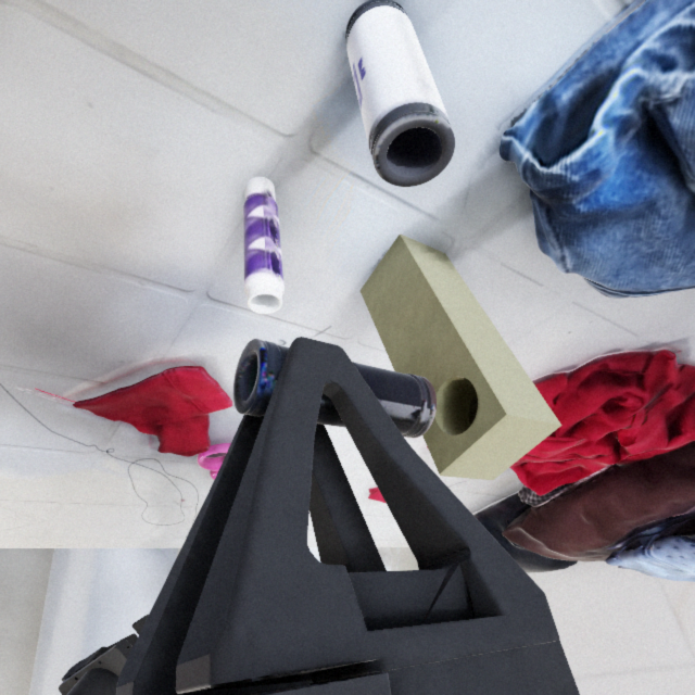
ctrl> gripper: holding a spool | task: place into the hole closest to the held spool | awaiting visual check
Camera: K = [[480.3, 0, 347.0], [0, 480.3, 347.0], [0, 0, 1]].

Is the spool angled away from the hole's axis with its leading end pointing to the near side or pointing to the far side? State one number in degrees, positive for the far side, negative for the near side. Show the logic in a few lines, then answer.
If it were straight, the spool would be seen about 49° from end-on
It's seen about 50° from end-on
Its rear end leans 50 - 49 = 1° to the far side, so its leading end points to the near side
So: -1

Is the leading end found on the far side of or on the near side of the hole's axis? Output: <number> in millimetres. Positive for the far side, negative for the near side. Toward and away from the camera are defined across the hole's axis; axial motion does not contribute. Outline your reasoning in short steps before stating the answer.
Leading end at (415, 406), hole at (454, 405)
Gap along the axis ≈ 20.6 mm
Pushed straight in, it lands at (460, 415)
Its miss has a component of 7.6 px to the near side
Scale that way ≈ 2.15 px/mm
Offset = 7.6 / 2.15 = 3.5 mm
So: -3.5

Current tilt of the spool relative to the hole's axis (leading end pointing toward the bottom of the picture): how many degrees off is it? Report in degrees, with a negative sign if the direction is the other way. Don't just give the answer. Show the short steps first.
Leading end at (415, 406)
50 mm back along its center line: (272, 380)
If it were straight, that would be at (273, 381)
The difference has a component of 0.4 px toward the top of the picture
At about 3.8 px/mm, that's 0.4 / 3.8 = 0.1 mm
Its rear end leans asin(0.1 / 50) = 0° that way
So: 0

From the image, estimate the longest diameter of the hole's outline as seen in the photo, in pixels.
59 px

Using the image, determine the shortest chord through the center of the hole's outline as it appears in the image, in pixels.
43 px

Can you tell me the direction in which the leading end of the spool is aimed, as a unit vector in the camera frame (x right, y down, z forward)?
[0.83, 0.20, 0.51]
